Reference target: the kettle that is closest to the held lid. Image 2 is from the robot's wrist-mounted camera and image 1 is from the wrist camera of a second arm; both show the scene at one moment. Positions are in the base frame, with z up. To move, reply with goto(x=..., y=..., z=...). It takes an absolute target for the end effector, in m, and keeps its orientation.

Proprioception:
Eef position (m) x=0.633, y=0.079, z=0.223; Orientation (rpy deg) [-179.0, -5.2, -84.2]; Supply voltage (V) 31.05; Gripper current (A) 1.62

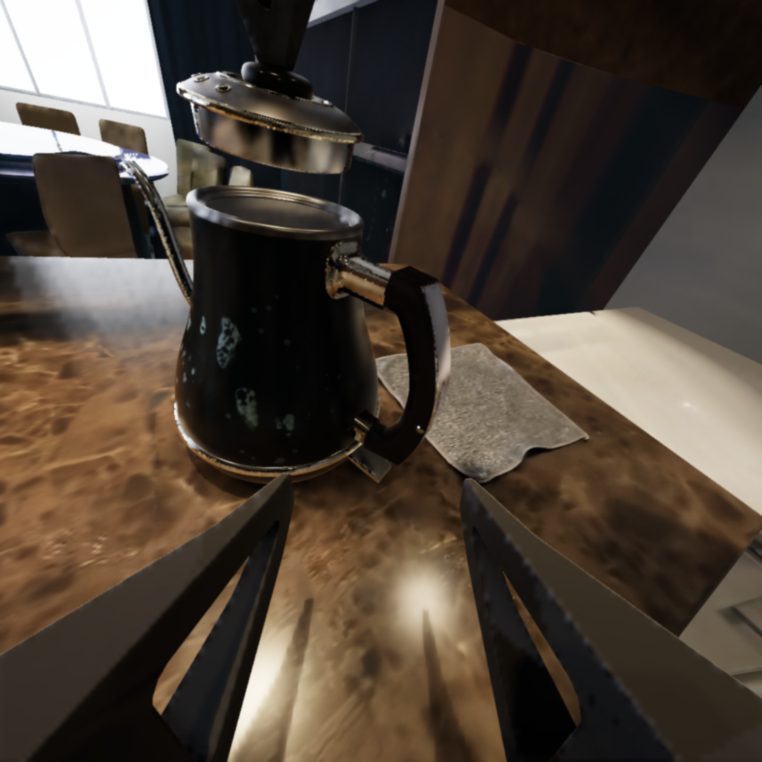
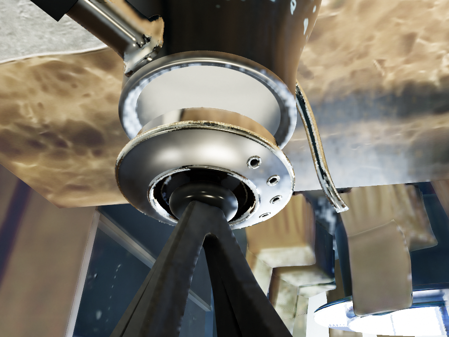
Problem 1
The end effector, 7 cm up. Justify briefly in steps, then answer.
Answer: Now at x=0.633, y=0.079, z=0.223
Move by x=0.000, y=0.000, z=0.070
x: 0.633 + 0.000 = 0.633
y: 0.079 + 0.000 = 0.079
z: 0.223 + 0.070 = 0.293
Answer: goto(x=0.633, y=0.079, z=0.293)
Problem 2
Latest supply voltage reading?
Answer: 31.05 V
